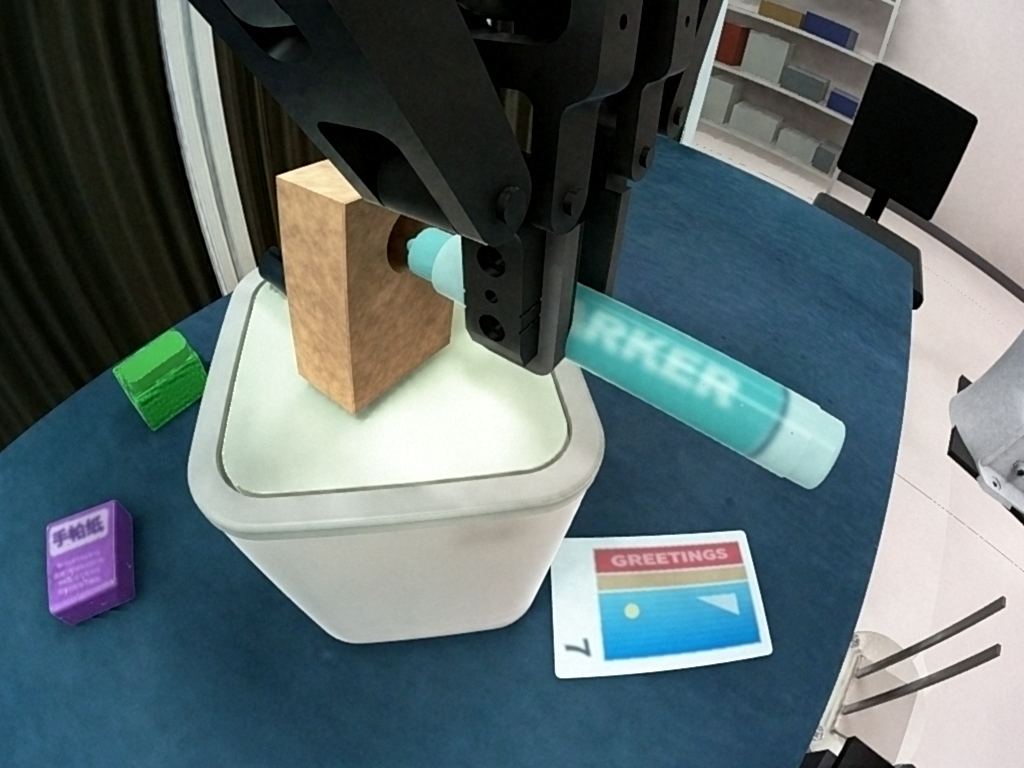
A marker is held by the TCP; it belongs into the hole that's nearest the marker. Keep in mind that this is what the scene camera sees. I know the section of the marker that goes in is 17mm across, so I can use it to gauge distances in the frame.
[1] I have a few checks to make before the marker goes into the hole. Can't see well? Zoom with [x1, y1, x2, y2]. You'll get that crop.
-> [310, 150, 460, 300]
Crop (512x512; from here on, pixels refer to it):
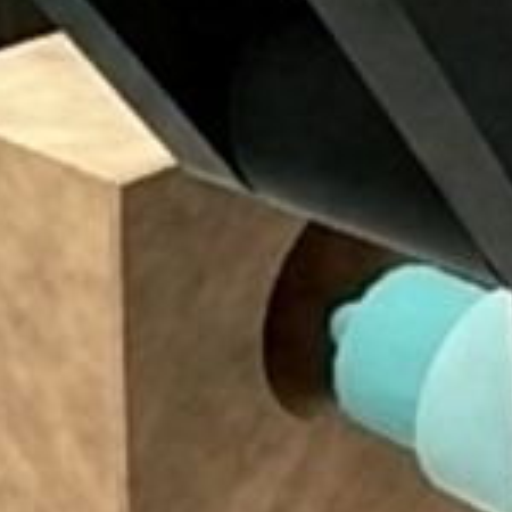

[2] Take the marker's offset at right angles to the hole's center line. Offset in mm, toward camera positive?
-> 2.9 mm

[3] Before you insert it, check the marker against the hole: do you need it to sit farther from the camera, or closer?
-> Farther

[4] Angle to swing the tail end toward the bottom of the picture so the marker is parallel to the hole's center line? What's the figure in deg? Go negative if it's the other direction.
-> 0

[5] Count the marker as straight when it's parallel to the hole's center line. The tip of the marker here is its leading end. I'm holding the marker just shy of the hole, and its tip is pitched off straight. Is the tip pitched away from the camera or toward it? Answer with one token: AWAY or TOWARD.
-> AWAY
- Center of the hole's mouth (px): [355, 298]
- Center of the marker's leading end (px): [338, 319]
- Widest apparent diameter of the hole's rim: 265 px
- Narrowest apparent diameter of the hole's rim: 154 px
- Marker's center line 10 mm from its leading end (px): [428, 360]
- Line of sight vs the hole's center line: 54 deg
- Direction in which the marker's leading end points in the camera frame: [-0.81, -0.46, 0.36]
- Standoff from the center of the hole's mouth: 0.0013 m
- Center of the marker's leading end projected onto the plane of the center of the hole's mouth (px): [326, 314]
